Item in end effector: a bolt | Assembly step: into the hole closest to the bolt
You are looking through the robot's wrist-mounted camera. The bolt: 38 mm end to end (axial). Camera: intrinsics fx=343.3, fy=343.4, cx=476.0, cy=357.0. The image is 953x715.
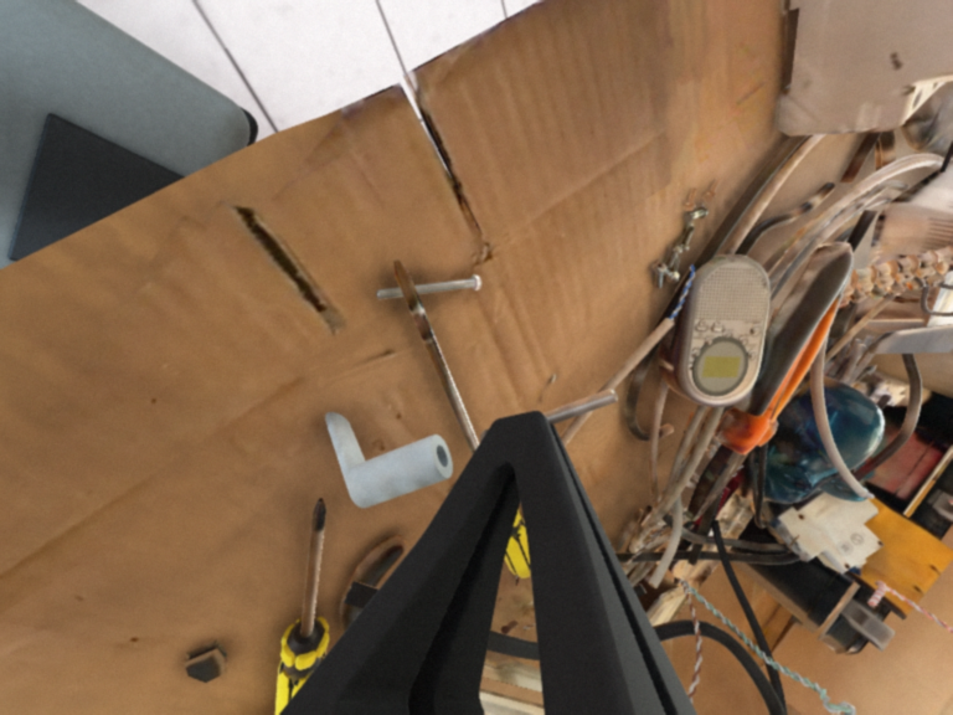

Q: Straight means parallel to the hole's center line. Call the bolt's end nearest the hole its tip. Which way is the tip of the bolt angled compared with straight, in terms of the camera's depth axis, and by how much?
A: Away from the camera, 13°
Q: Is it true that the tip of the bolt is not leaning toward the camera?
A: Yes
